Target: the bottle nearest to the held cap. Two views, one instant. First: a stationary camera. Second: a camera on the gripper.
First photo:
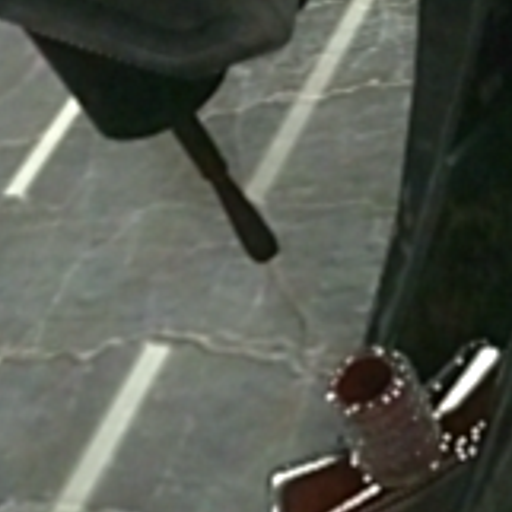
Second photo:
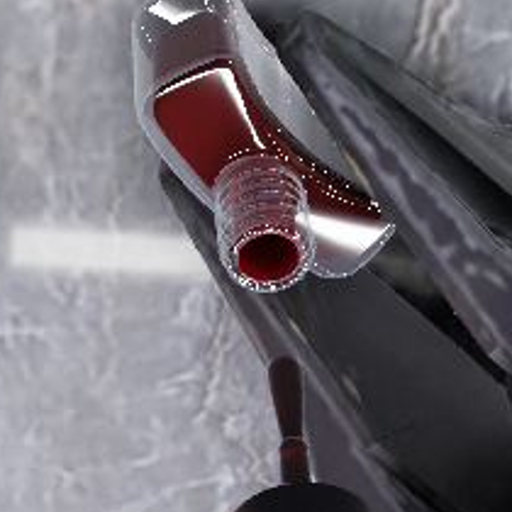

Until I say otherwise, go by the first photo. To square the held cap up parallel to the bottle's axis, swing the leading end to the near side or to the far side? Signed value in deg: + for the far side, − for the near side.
0
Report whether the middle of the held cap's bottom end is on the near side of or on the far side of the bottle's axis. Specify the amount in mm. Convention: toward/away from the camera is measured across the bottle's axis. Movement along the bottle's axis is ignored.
Far side, 2 mm
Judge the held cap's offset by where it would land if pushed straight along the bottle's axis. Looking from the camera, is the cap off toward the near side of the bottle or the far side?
Far side
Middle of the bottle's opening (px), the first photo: (364,379)
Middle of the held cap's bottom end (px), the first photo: (266,254)
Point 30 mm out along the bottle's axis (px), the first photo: (268,208)
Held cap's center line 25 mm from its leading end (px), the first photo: (159,89)
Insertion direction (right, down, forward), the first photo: [0.49, 0.52, 0.70]
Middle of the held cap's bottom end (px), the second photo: (283,363)
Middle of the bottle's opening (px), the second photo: (268,258)
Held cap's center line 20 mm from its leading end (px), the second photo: (295,496)
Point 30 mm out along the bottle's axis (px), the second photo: (286,432)
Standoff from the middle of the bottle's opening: 23 mm
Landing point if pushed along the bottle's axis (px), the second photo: (270,236)
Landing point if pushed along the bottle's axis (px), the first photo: (339,378)
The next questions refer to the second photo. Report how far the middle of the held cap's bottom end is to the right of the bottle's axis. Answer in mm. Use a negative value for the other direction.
0
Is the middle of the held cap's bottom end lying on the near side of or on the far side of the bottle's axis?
Near side
